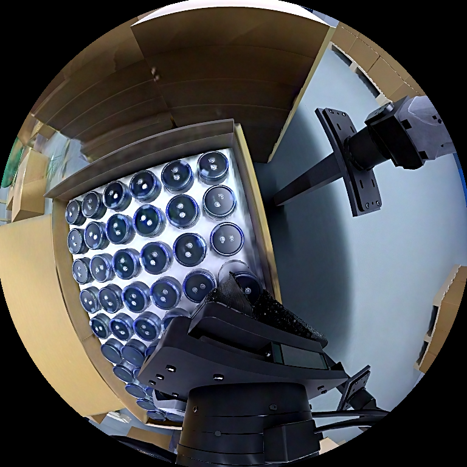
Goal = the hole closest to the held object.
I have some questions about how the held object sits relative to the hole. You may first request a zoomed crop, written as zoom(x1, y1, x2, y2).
zoom(180, 220, 280, 320)
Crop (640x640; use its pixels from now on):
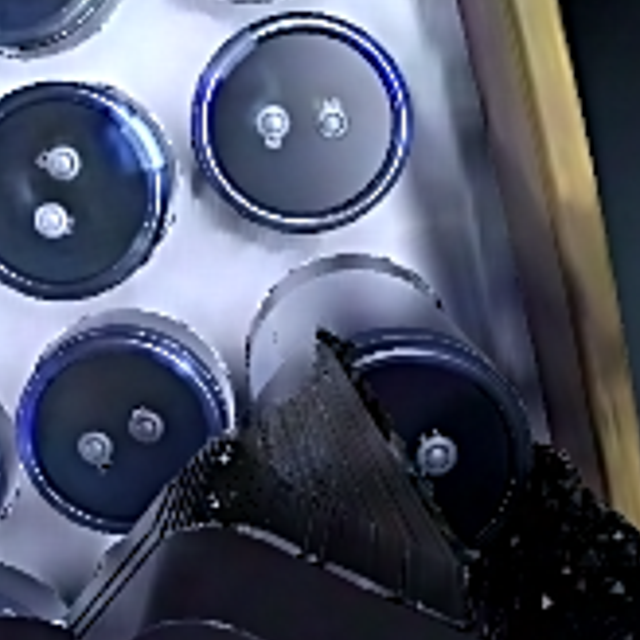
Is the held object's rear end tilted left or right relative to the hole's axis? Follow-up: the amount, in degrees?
right, 2°
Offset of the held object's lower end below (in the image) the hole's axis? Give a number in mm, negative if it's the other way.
1
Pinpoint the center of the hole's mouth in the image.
[350, 354]
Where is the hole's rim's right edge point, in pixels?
[451, 351]
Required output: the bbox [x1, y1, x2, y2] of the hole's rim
[247, 253, 449, 450]
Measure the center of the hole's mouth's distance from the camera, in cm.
20.4 cm
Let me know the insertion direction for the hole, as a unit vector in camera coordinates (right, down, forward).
[-0.10, 0.03, 0.99]
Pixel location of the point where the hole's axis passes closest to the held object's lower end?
[355, 365]
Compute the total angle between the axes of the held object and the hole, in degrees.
4°
